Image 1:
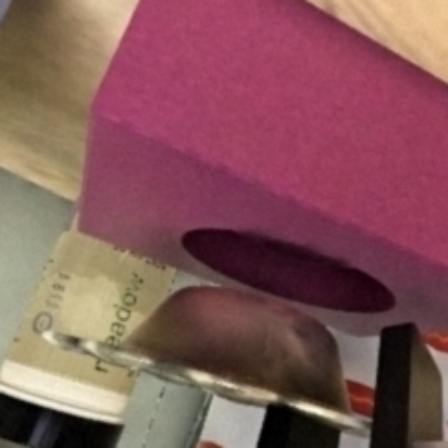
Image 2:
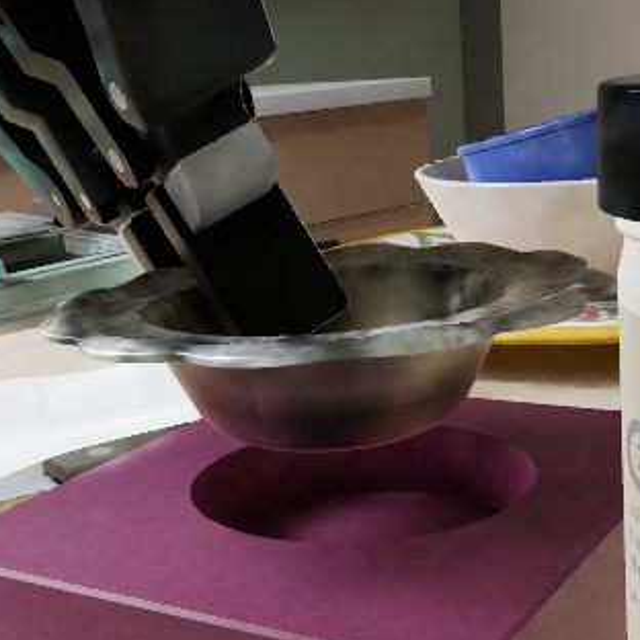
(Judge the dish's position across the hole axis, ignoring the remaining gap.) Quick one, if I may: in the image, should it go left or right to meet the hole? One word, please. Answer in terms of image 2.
right

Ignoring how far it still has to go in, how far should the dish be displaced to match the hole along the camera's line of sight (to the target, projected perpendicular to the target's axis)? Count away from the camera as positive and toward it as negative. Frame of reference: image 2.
+4.0 mm

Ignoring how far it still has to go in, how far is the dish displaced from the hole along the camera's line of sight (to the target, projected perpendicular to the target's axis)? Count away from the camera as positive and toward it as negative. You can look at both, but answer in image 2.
-4.0 mm
